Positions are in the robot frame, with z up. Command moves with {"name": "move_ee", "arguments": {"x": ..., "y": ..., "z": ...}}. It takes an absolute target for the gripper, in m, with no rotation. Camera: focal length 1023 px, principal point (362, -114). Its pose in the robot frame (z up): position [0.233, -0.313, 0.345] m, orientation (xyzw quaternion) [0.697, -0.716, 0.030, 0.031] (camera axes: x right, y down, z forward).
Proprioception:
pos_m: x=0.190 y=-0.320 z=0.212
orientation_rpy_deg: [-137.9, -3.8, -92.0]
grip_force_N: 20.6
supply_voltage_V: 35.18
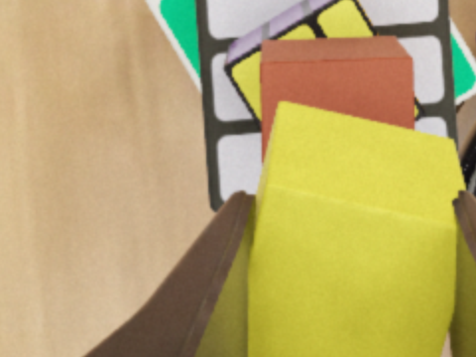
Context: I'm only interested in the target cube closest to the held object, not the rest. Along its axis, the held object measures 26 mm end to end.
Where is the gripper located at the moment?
x=0.190 y=-0.320 z=0.212
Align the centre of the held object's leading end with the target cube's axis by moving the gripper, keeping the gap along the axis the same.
{"name": "move_ee", "arguments": {"x": 0.193, "y": -0.321, "z": 0.212}}
